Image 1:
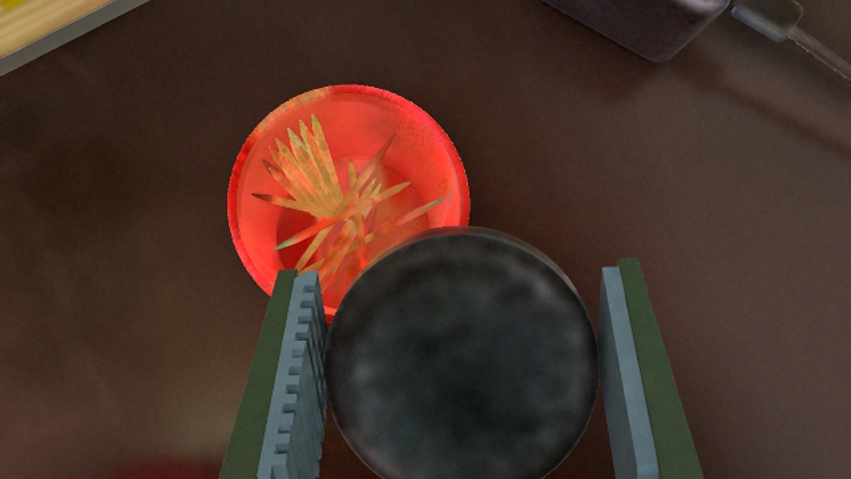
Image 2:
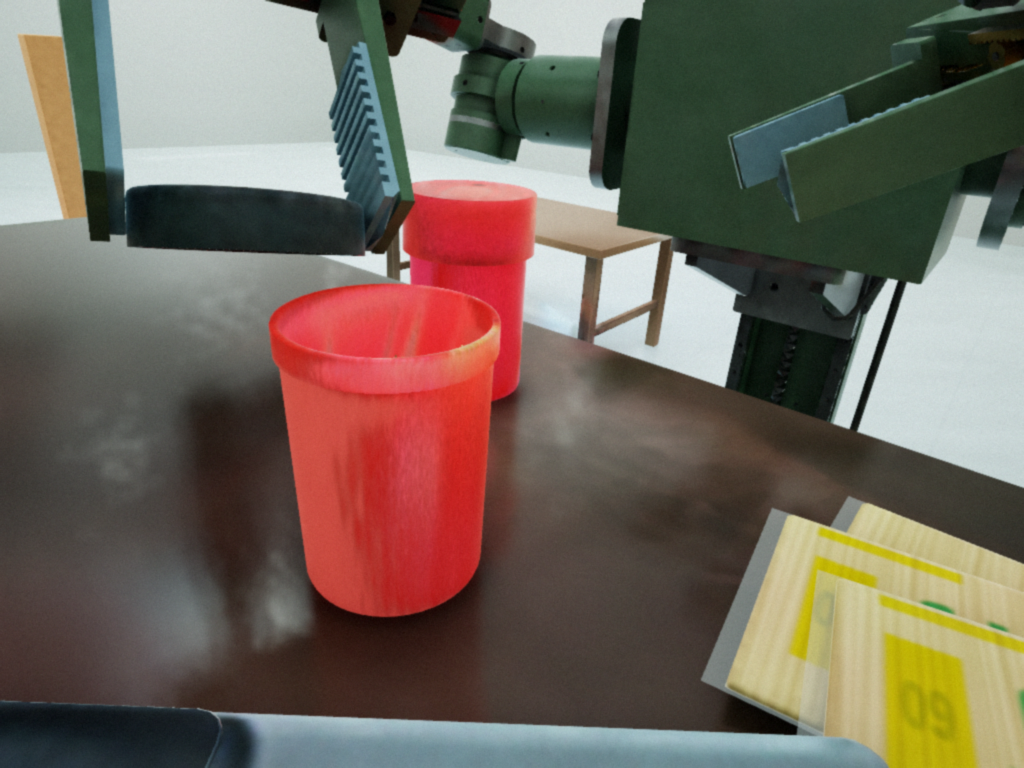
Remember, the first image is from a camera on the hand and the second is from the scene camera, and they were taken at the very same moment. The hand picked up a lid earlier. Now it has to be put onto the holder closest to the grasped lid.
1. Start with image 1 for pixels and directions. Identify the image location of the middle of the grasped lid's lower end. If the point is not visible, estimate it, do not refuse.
[461, 356]
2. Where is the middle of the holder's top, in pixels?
[349, 202]
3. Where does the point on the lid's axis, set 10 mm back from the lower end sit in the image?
[460, 370]
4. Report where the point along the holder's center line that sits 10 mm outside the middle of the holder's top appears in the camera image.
[348, 196]
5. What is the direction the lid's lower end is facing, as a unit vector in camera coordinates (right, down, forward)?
[0.05, -0.14, 0.99]
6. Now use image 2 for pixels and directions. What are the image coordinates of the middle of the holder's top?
[388, 315]
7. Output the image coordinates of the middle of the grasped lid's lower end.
[253, 251]
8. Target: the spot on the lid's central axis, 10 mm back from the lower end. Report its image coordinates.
[252, 208]
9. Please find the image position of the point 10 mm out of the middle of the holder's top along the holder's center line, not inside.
[387, 272]
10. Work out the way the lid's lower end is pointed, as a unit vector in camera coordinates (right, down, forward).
[-0.03, 0.98, 0.18]
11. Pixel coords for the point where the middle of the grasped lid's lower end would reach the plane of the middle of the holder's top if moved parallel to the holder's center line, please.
[257, 285]
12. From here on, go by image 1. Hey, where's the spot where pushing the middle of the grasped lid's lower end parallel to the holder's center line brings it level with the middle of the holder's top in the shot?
[457, 355]
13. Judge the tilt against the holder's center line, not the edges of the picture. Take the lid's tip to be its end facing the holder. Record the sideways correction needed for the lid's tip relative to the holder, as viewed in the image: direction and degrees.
Left, 6.2°
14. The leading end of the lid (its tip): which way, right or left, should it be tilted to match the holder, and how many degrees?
Left, 6.2°
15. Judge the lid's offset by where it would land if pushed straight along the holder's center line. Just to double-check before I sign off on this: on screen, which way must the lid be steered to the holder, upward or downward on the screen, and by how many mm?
Upward, 32 mm
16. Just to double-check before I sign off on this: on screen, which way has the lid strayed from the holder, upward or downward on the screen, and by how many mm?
Downward, 32 mm
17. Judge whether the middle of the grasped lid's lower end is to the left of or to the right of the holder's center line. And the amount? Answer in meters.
right, 0.023 m
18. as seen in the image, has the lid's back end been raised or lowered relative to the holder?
it's been lowered.
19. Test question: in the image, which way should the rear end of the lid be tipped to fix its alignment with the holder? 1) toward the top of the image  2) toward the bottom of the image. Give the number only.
1
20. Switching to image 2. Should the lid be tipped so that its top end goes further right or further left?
left
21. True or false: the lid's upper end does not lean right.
false
